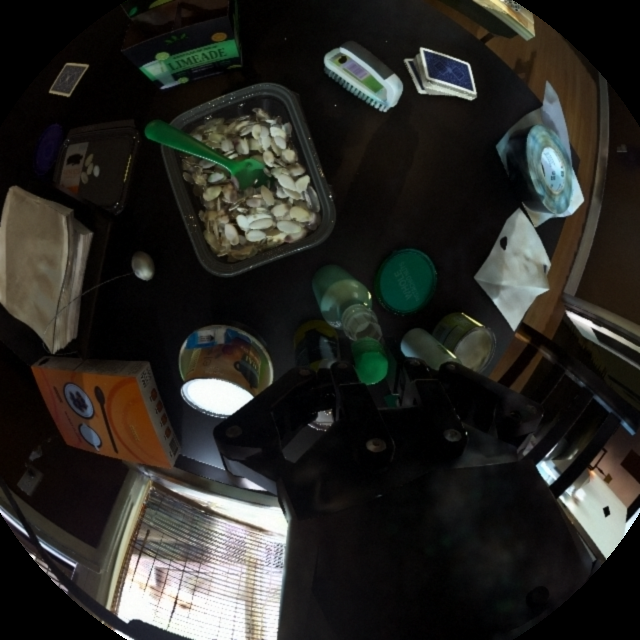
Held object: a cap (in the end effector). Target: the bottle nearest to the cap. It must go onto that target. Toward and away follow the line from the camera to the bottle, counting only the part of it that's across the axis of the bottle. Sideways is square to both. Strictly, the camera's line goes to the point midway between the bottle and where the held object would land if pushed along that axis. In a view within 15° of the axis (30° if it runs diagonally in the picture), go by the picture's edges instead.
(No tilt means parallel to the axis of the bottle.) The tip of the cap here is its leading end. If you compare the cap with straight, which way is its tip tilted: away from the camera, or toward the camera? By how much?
Away from the camera, 6 degrees

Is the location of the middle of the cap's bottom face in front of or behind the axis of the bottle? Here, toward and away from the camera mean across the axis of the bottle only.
Behind
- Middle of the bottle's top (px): (368, 335)
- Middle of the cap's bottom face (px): (365, 354)
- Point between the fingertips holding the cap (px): (365, 350)
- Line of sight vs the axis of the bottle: 30 degrees
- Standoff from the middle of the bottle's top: 4.7 mm
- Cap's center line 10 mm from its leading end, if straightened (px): (369, 361)
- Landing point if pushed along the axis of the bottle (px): (363, 350)
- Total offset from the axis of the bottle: 11.8 mm
